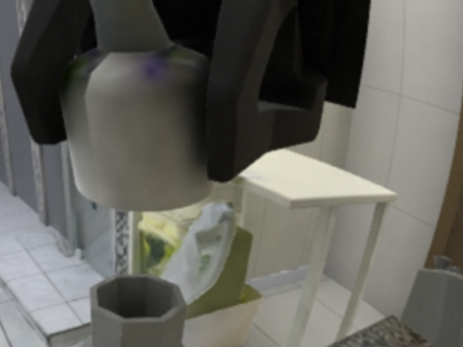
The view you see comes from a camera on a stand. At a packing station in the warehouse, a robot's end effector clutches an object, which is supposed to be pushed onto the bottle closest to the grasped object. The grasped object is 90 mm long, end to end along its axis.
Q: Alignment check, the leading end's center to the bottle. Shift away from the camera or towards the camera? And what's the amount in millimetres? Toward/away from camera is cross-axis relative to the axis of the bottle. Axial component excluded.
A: 1.4 mm towards

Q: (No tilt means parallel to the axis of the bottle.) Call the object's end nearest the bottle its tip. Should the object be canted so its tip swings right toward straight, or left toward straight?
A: Left

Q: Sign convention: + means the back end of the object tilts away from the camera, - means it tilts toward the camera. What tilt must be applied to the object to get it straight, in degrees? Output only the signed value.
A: +14

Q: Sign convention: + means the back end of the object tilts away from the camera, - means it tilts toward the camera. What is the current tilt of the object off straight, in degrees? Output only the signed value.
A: -14

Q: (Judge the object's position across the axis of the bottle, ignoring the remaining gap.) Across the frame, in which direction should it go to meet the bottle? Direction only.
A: left

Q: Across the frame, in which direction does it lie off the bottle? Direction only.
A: right
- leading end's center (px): (146, 173)
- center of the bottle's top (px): (137, 295)
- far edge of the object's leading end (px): (145, 145)
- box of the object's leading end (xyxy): [74, 145, 218, 211]
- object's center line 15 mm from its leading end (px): (140, 92)
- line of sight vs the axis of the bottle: 59 deg
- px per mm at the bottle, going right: 5.0
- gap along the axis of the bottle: 24.2 mm
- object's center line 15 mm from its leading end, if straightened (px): (145, 89)
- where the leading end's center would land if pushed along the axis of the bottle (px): (143, 292)
